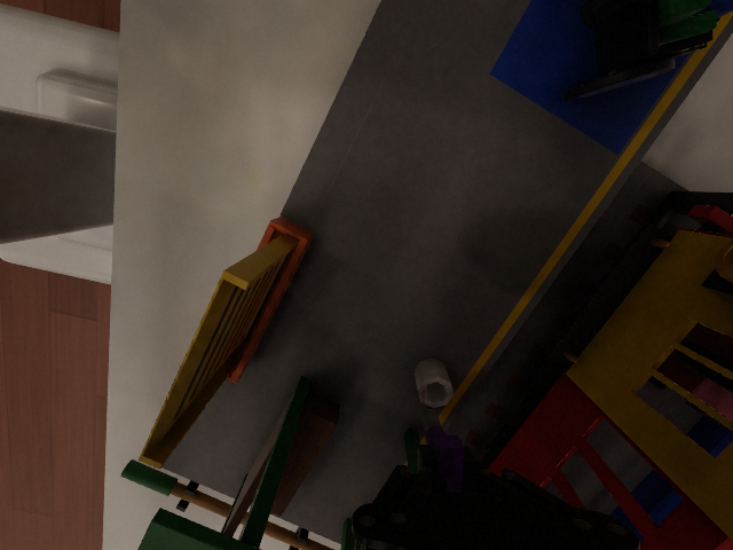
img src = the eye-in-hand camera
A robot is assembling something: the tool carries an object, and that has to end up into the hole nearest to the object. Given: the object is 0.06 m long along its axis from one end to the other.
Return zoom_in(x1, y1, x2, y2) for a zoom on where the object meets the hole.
zoom_in(360, 350, 480, 470)
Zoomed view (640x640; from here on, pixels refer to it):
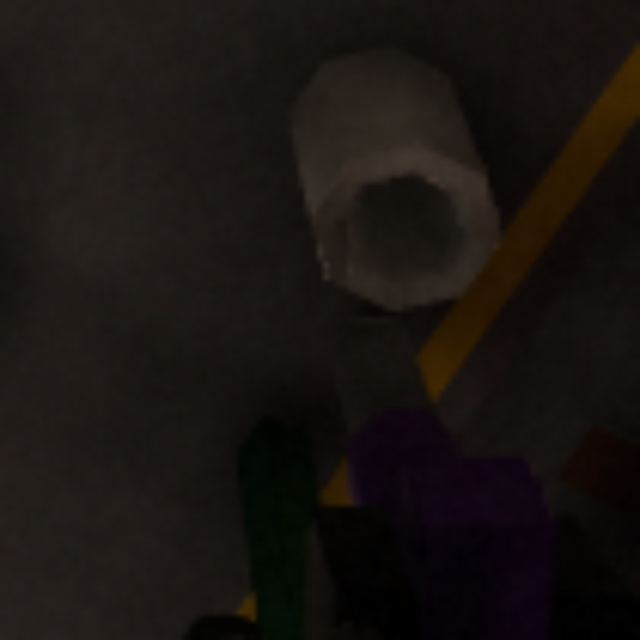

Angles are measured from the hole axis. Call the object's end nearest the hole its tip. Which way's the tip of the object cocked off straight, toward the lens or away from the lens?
Away

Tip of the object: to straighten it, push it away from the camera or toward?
Toward

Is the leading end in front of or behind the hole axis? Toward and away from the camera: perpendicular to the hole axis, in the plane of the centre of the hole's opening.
Behind

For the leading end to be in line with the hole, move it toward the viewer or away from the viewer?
Toward

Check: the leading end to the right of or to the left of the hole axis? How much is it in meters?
Left, 0.0083 m

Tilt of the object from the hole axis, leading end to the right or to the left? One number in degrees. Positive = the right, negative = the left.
-3

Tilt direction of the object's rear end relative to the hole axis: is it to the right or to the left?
Right
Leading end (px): (364, 340)
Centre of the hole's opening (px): (406, 229)
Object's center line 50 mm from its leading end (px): (457, 630)
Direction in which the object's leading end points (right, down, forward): [0.01, -0.14, 0.99]
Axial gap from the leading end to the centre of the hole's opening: 0.0079 m
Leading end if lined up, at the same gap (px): (418, 269)
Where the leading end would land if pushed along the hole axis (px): (355, 298)
